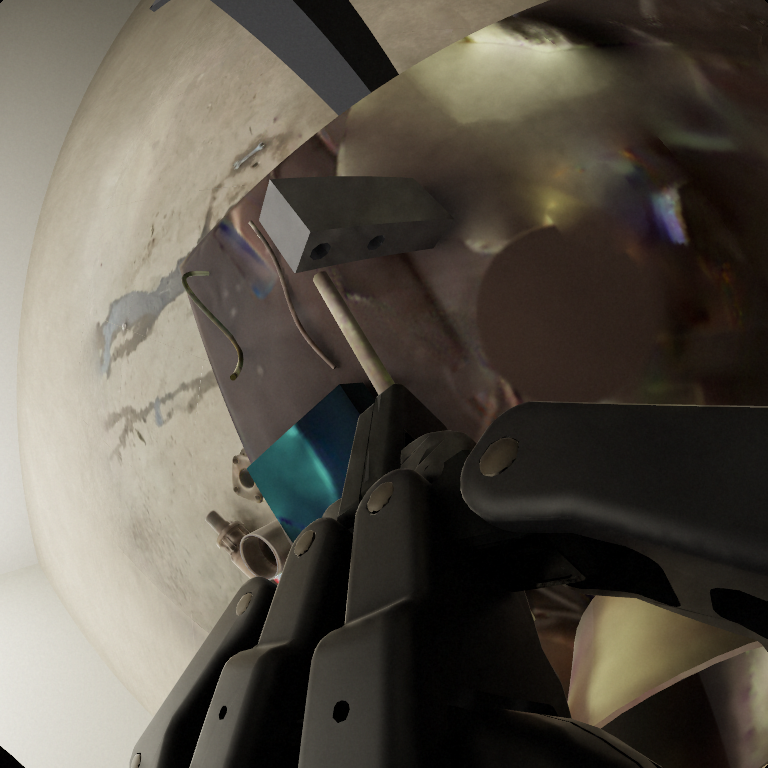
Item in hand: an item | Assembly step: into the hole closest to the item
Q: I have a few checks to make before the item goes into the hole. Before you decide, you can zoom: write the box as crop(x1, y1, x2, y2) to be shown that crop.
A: crop(250, 200, 400, 350)
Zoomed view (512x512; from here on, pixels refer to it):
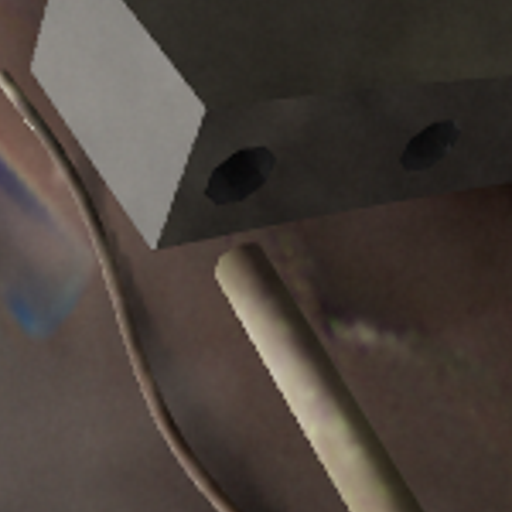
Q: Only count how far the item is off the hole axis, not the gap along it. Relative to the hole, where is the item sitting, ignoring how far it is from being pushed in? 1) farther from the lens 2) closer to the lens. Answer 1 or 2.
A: 1
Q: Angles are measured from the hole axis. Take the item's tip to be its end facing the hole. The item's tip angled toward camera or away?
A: away
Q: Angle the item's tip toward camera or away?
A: toward
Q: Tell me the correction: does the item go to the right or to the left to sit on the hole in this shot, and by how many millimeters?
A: To the right, 5 millimeters
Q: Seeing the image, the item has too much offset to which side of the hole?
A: The left
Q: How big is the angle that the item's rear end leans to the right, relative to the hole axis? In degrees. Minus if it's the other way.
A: -3
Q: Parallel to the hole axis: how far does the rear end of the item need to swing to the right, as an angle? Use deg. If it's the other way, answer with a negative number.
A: +3
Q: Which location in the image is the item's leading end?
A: (240, 264)
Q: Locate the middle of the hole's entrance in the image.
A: (240, 175)
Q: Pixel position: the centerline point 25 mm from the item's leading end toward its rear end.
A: (352, 451)
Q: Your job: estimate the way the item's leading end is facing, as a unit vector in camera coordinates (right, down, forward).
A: [-0.47, -0.80, 0.38]
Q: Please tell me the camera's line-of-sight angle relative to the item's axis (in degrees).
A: 49°
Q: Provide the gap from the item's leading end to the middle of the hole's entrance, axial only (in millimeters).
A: 5 mm
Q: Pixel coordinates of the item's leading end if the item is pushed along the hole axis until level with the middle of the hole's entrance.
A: (214, 226)
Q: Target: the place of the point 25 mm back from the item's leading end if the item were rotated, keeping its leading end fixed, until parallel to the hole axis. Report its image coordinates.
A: (380, 459)
